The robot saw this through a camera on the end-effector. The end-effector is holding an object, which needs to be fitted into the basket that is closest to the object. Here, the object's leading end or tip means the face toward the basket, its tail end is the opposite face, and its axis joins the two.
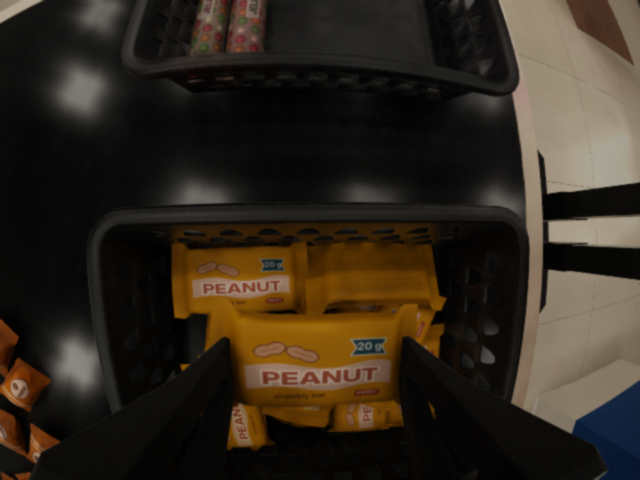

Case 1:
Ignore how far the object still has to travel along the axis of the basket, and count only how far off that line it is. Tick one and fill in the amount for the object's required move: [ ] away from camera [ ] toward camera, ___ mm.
Away from camera, 22 mm
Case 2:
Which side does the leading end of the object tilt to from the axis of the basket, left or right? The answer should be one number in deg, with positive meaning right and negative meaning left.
2
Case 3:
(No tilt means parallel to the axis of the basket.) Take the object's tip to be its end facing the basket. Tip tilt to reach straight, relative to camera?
3° away from the camera.
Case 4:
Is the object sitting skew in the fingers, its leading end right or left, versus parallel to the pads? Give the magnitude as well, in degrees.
Left, 3 degrees
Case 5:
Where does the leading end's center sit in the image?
[316, 354]
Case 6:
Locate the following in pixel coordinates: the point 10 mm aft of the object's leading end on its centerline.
[317, 366]
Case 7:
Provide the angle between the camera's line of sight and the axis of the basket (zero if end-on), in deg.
31 degrees
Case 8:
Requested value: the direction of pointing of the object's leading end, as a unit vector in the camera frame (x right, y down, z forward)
[-0.07, -0.07, 0.99]
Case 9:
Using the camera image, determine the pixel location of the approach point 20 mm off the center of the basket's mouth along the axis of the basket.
[330, 423]
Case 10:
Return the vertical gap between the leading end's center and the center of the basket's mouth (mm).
6 mm
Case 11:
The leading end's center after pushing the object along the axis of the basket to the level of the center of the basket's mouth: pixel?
[314, 348]
